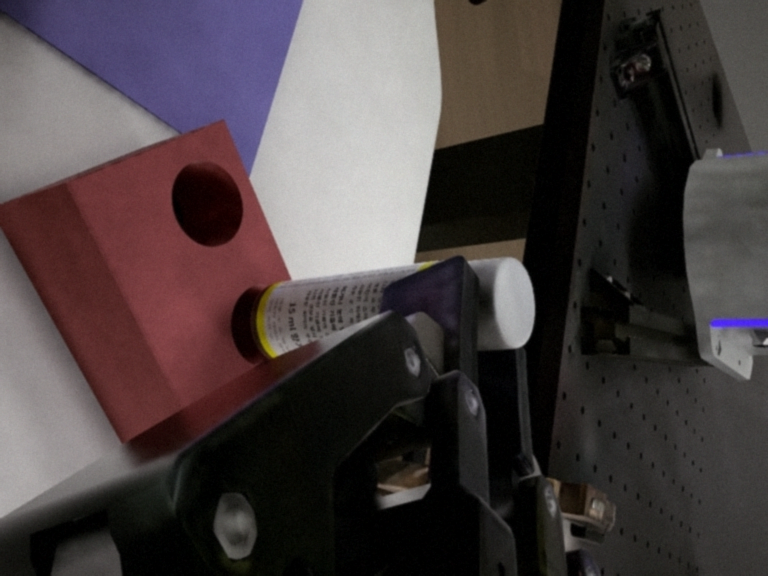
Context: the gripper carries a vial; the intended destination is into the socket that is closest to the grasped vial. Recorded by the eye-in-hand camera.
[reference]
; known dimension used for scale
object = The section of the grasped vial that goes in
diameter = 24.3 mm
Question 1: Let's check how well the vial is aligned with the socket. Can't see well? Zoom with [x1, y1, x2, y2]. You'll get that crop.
[130, 100, 570, 540]
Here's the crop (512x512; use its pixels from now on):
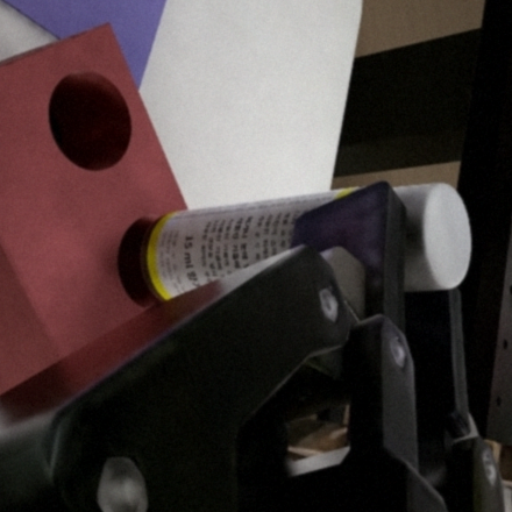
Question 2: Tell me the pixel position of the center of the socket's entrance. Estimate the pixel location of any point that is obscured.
x=155, y=261
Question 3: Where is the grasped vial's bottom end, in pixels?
x=172, y=259
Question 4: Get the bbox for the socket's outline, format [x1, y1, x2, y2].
[117, 214, 189, 309]
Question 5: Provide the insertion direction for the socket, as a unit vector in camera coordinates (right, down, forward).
[-0.79, 0.08, 0.61]
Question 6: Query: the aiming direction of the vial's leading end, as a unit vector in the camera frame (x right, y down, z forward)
[-0.79, 0.08, 0.60]
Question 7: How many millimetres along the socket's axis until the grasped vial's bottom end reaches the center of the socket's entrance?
12.0 mm
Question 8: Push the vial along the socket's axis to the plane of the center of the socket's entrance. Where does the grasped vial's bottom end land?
x=141, y=261
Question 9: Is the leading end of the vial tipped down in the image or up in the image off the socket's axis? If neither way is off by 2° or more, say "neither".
neither
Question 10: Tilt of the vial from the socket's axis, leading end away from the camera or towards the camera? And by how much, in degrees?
0°
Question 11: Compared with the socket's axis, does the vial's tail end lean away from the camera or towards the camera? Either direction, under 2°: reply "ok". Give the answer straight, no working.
ok
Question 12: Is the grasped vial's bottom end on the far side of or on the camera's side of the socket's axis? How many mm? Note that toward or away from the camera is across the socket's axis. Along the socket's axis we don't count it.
Camera's side, 4.9 mm
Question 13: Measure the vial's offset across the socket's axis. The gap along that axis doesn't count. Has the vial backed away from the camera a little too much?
No
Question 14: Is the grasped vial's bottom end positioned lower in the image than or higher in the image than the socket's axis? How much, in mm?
Higher, 0.5 mm
